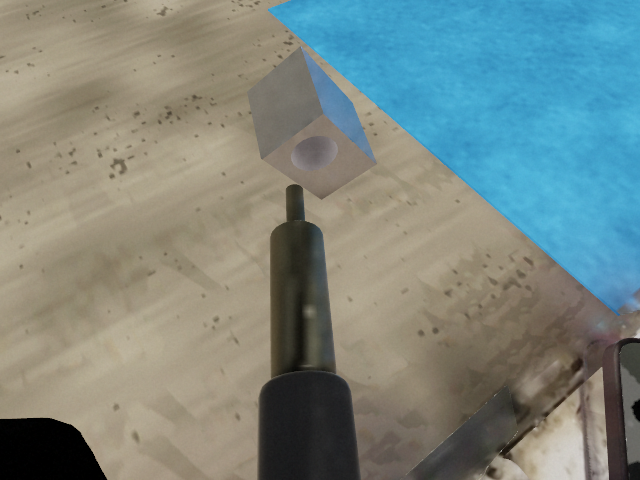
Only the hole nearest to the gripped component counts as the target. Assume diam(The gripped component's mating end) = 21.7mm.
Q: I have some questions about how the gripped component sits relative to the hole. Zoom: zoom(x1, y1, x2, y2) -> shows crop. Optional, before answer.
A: zoom(140, 120, 430, 410)
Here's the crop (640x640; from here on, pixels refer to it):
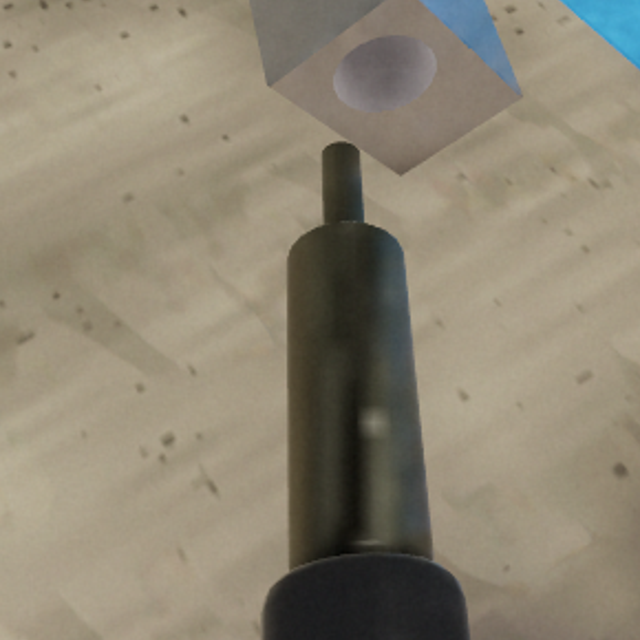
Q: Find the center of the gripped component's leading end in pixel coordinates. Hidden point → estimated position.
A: [340, 154]
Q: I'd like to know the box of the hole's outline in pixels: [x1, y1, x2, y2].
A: [333, 35, 436, 111]
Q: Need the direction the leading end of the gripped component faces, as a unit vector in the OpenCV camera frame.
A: [-0.07, -0.81, 0.59]
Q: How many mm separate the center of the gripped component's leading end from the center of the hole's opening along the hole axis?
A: 25 mm
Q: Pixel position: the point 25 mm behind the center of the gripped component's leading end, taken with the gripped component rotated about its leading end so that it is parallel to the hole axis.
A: [366, 255]
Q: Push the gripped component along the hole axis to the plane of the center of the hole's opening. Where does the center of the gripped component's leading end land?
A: [318, 66]
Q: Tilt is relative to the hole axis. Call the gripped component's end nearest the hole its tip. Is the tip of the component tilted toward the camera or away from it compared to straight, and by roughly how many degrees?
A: Away from the camera, 5°
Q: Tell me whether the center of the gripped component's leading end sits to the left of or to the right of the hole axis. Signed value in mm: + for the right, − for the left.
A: -14
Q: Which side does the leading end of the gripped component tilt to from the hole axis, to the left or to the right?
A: right
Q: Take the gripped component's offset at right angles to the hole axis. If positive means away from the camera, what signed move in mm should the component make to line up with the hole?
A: +9 mm
